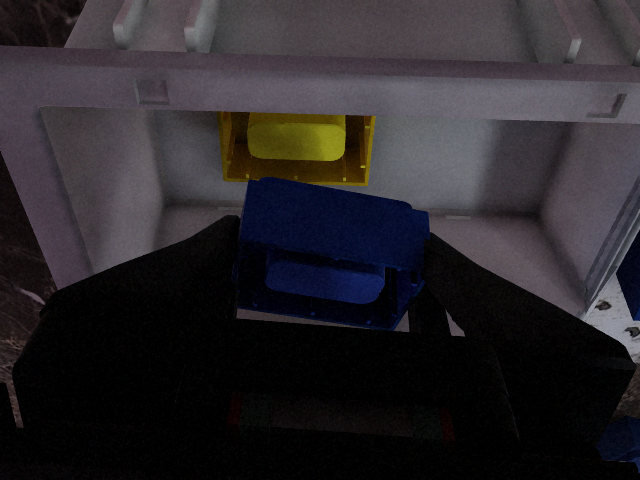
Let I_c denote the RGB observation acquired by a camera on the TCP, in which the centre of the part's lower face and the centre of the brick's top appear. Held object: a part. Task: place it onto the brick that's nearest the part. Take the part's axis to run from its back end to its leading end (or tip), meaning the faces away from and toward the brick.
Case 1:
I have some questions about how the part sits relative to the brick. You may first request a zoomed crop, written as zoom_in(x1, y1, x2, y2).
zoom_in(150, 0, 540, 390)
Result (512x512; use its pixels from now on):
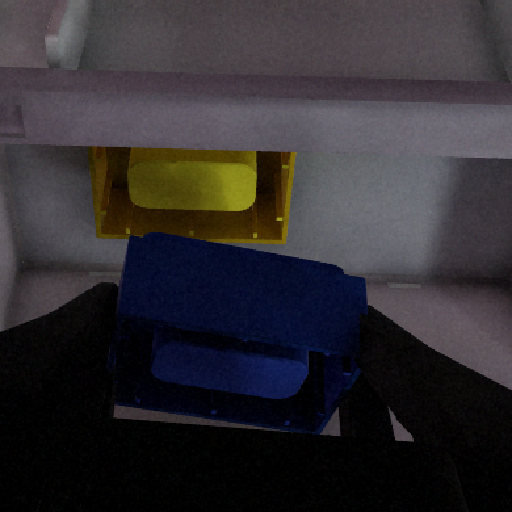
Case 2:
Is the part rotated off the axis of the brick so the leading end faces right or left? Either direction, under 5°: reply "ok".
ok
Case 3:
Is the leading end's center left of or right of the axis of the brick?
right
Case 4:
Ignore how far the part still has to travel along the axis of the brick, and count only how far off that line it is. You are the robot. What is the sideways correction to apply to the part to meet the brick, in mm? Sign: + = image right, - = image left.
-10.1 mm
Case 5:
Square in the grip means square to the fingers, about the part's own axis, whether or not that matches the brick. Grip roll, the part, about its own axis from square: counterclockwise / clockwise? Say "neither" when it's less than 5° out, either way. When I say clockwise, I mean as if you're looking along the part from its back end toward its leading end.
clockwise
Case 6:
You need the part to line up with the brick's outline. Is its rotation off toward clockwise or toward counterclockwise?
It's off toward clockwise.
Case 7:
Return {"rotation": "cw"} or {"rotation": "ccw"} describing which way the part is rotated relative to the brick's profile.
{"rotation": "cw"}
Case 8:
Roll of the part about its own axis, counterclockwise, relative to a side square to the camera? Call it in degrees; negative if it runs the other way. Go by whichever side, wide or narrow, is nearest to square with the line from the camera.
-12
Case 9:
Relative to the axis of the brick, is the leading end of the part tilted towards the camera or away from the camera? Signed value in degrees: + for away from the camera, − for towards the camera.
-5
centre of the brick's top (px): [191, 192]
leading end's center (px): [232, 287]
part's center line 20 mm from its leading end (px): [229, 365]
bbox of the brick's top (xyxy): [84, 133, 298, 245]
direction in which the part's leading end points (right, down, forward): [0.04, -0.80, 0.60]
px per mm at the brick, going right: 4.2
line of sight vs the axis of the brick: 40°
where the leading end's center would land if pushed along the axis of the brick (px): [233, 192]
